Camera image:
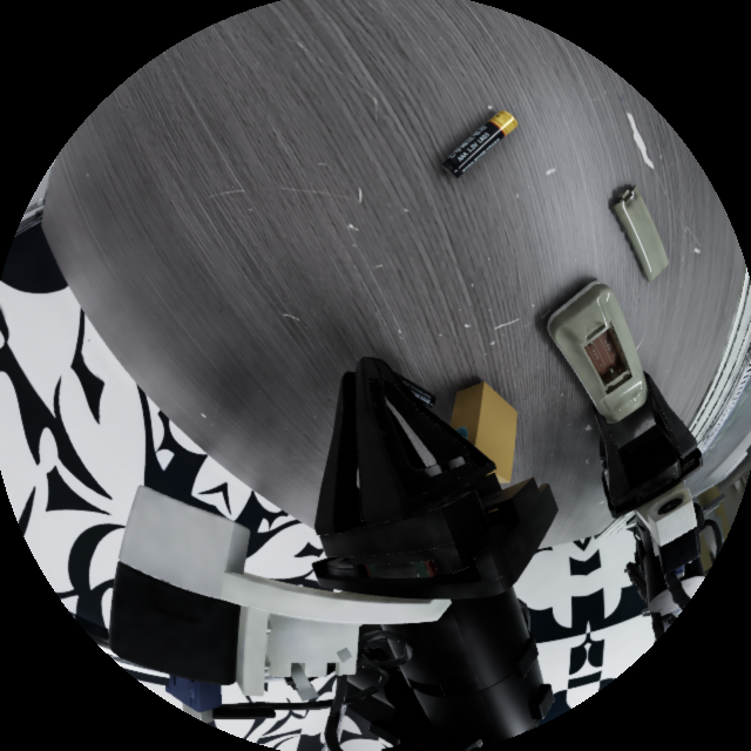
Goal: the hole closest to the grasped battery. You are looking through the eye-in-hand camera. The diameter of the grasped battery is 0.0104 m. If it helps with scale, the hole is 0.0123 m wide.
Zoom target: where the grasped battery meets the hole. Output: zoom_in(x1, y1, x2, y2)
zoom_in(390, 350, 510, 470)
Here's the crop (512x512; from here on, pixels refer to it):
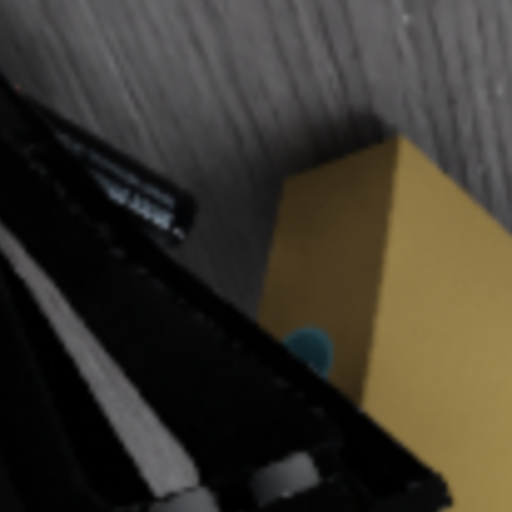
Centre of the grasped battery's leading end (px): (174,221)
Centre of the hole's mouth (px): (295,369)
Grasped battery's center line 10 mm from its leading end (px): (125,193)
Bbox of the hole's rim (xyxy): [264, 332, 327, 407]
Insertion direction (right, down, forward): [0.79, 0.53, 0.31]
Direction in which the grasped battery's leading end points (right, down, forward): [0.80, 0.45, 0.40]
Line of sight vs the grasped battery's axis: 53 deg
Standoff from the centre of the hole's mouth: 26.7 mm
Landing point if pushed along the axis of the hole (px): (292,304)
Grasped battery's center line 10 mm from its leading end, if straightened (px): (124,187)
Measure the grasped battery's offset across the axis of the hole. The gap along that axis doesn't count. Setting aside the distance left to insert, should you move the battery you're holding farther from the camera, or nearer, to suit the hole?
Nearer
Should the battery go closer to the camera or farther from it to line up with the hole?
Closer
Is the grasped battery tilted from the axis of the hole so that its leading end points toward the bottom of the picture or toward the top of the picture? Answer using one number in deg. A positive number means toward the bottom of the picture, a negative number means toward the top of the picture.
-4
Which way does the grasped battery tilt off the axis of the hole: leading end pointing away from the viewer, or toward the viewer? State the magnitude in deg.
5 deg away
